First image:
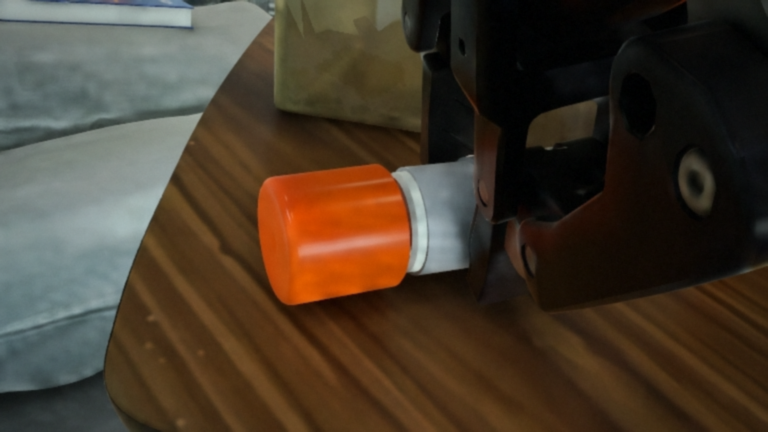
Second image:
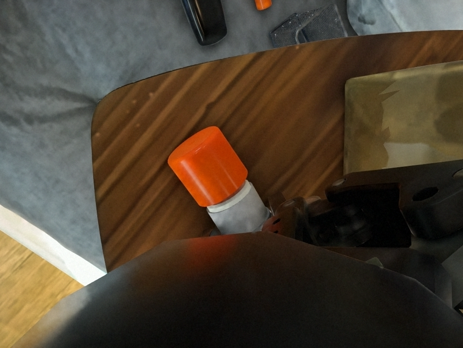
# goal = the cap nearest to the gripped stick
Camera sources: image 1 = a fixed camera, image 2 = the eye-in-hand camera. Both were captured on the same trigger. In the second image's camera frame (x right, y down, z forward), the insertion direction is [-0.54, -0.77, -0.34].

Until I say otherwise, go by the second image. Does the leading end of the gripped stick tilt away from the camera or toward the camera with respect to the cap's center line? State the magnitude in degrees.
Away, 2°

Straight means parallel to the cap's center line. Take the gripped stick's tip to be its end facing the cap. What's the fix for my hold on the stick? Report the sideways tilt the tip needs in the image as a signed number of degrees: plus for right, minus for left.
-4°

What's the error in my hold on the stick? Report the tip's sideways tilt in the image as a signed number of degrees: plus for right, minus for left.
4°
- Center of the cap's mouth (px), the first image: (383, 225)
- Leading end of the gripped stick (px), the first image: (394, 223)
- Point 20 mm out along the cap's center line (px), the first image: (462, 212)
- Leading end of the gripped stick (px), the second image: (225, 191)
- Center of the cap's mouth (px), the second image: (222, 186)
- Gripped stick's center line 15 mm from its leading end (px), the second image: (241, 216)
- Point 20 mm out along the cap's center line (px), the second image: (245, 218)
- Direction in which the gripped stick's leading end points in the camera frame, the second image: [-0.49, -0.82, -0.30]
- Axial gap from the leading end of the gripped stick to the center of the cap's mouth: 2.6 mm
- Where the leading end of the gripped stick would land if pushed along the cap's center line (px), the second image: (222, 187)
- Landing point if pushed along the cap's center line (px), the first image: (383, 224)
